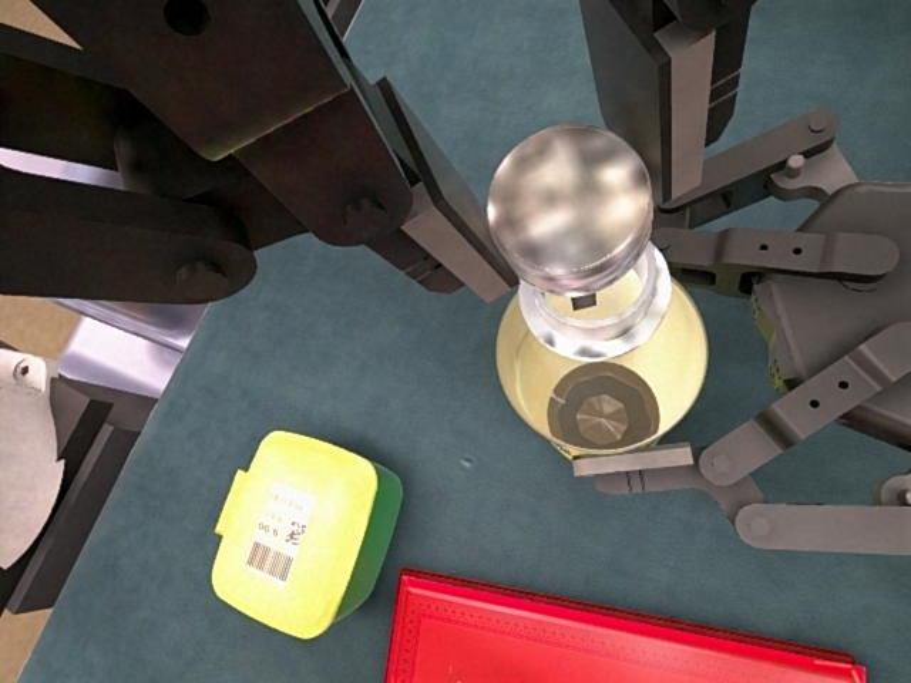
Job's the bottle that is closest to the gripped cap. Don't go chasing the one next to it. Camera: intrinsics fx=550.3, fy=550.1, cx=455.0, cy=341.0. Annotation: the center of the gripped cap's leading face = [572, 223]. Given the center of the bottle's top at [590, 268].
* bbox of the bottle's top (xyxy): [528, 211, 657, 328]
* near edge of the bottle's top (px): [598, 327]
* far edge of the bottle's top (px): [582, 212]
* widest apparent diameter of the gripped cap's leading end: 157 px
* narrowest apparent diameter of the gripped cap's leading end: 143 px
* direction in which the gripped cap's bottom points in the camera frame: [0.31, 0.11, 0.95]
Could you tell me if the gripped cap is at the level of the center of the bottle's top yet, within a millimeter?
no
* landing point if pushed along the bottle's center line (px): [576, 245]
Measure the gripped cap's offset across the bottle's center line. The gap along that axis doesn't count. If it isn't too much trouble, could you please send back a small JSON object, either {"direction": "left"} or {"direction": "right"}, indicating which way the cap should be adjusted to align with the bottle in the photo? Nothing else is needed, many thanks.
{"direction": "right"}
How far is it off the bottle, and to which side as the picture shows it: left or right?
2.2 mm to the left
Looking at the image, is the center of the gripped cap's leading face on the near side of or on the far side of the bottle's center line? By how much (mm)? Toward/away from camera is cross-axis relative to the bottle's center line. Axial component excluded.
5.3 mm to the far side
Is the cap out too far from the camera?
Yes
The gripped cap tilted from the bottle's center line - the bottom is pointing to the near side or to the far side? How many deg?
9° to the far side
